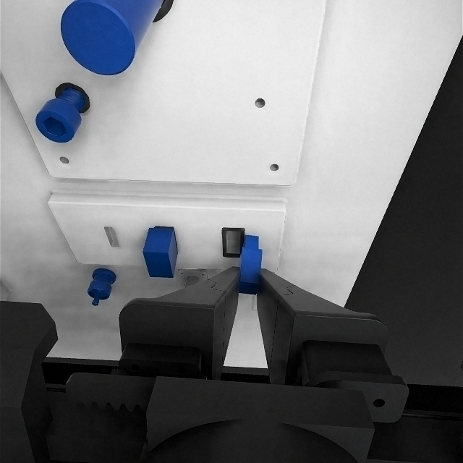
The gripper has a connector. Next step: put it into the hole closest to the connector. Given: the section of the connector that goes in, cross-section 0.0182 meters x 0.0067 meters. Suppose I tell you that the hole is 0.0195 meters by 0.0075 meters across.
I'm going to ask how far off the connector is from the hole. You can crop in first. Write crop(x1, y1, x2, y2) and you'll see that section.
crop(190, 190, 300, 300)
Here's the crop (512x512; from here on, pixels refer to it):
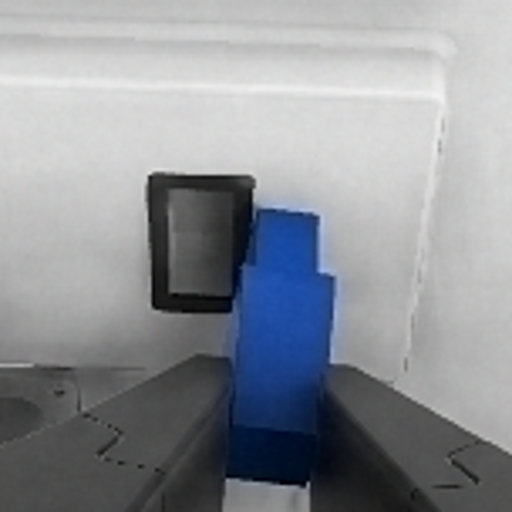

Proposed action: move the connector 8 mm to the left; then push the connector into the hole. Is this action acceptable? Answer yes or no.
No. Twist the connector 7 degrees anticlockwise, as seen from its tail end. Then make that move, and guide it straight in.

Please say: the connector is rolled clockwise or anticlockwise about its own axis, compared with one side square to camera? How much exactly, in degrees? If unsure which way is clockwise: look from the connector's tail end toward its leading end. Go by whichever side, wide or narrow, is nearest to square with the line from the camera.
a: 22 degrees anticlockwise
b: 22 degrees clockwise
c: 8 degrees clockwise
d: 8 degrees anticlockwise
c

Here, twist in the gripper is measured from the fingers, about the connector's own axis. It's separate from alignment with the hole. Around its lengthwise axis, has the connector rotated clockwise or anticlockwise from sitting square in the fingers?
Clockwise
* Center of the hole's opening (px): x=200, y=247
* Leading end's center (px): x=274, y=264
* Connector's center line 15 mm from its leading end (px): x=271, y=372
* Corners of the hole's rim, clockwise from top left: x=166, y=188, x=235, y=191, x=231, y=301, x=167, y=299
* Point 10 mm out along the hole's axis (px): x=195, y=317
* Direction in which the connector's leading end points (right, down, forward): [0.05, -0.73, 0.68]
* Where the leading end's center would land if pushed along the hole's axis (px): x=275, y=248
